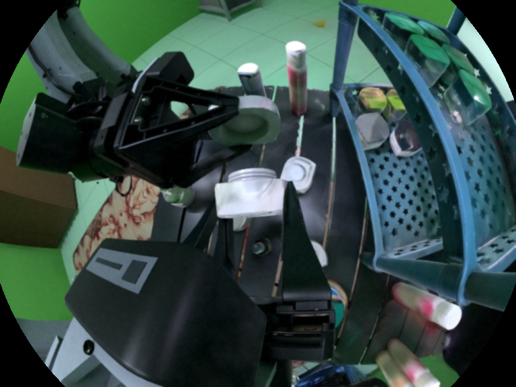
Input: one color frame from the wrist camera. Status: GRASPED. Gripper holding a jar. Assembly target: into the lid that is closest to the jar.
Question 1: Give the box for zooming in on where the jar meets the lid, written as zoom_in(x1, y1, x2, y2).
zoom_in(180, 90, 330, 240)
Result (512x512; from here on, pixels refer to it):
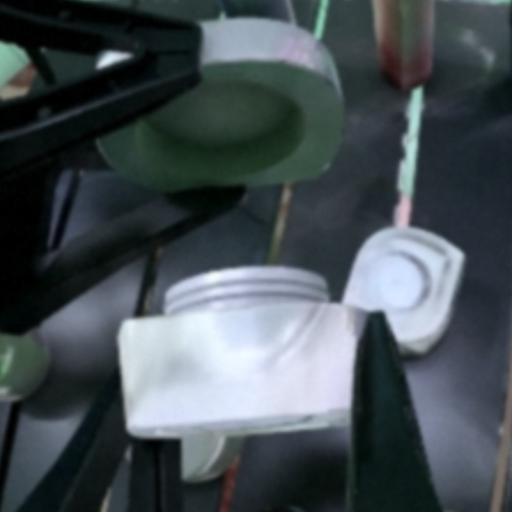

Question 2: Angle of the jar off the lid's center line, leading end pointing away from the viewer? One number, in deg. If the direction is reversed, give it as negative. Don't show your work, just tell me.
-5

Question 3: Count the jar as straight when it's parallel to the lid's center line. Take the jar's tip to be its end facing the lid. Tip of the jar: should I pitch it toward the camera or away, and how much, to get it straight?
Away, 5°

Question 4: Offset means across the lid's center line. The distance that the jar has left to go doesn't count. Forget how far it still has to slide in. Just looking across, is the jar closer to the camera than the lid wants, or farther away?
farther away
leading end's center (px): (246, 292)
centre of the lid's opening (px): (221, 135)
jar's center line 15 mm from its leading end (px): (251, 359)
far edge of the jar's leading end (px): (247, 312)
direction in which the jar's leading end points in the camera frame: [-0.08, -0.98, 0.18]
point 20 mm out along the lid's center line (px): (227, 213)

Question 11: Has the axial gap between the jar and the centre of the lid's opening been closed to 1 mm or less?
no
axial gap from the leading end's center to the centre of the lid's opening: 32.6 mm
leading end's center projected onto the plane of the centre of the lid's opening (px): (235, 168)
